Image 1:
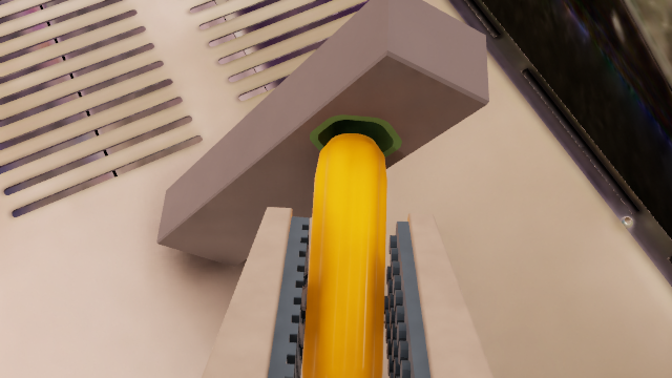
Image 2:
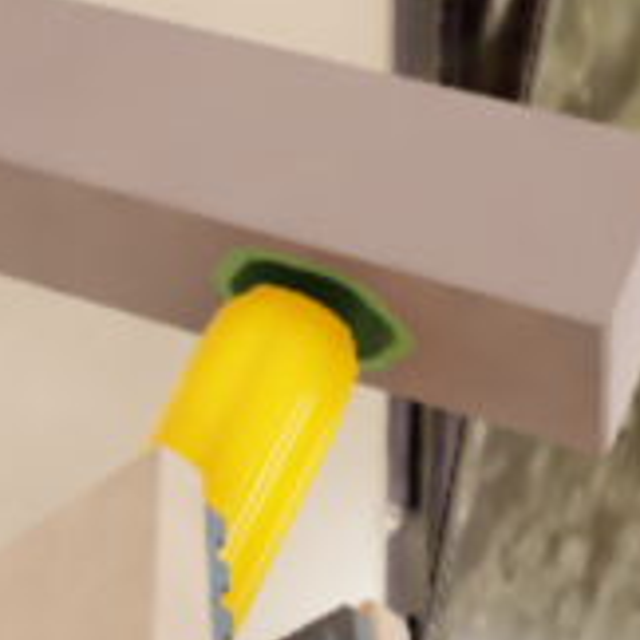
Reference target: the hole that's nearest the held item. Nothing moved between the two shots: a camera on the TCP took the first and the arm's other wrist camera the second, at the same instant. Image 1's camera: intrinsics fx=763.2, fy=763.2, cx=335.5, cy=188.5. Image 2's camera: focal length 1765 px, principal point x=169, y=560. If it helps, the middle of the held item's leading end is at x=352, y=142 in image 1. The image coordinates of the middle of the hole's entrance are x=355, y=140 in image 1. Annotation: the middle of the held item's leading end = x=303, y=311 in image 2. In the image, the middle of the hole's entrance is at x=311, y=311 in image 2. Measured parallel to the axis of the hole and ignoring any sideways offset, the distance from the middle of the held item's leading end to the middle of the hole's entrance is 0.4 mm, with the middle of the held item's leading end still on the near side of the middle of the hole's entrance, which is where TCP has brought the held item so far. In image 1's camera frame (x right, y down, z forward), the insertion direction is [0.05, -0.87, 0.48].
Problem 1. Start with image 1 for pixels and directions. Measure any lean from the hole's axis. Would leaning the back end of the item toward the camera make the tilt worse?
No
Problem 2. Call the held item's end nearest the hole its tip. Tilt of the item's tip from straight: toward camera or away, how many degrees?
Toward, 4°
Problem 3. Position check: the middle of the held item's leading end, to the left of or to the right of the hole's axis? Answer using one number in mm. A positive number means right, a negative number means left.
-0.5
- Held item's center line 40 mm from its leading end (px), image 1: x=342, y=349
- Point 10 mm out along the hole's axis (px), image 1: x=353, y=185
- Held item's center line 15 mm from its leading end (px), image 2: x=220, y=473
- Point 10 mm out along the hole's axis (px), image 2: x=262, y=418
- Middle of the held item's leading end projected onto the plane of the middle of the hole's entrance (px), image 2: x=305, y=307
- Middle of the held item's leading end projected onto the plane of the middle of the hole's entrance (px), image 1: x=352, y=140
